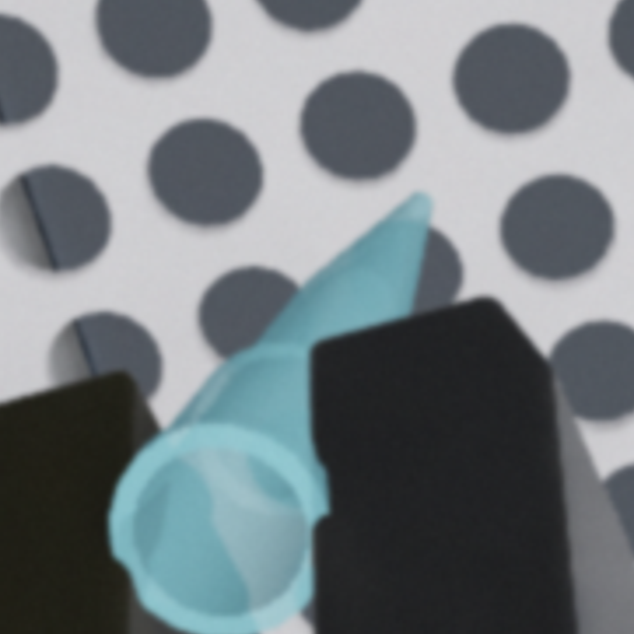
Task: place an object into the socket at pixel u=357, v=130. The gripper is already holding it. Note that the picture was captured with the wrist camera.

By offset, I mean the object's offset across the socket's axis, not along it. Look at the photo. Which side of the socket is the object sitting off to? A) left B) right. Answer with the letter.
B
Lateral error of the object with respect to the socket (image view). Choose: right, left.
Right
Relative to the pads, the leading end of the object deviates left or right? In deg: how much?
left, 1°
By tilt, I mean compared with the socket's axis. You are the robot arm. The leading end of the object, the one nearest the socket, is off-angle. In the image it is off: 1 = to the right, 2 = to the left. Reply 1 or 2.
1
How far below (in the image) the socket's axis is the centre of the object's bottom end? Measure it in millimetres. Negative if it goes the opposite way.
2.0
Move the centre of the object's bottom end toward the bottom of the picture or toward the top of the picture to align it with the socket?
up
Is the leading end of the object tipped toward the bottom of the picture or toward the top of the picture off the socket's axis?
down
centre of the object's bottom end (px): [420, 204]
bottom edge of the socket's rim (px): [358, 187]
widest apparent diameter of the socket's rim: 118 px
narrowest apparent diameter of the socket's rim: 114 px
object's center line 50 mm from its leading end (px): [292, 409]
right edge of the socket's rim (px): [416, 129]
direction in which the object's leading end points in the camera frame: [0.11, -0.27, 0.96]
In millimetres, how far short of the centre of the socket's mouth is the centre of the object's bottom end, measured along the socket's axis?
Hard to tell when looking along the axis: about 0 to 17 mm. A side view would help.
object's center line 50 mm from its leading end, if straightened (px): [416, 467]
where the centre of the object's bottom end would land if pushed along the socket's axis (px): [421, 159]
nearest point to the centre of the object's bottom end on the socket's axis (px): [353, 173]
